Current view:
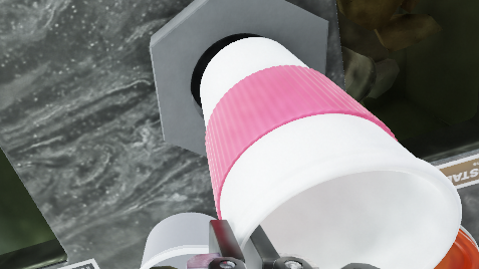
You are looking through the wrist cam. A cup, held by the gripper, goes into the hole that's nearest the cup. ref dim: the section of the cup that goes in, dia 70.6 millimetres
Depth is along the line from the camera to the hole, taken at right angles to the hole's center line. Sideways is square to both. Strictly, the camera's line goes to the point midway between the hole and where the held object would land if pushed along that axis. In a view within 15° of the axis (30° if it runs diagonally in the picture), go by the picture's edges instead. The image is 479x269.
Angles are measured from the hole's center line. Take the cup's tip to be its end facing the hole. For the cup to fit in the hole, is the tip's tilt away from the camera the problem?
No

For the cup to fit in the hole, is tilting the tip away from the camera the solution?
Yes

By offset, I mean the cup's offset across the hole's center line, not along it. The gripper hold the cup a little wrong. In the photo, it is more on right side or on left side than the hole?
Right side
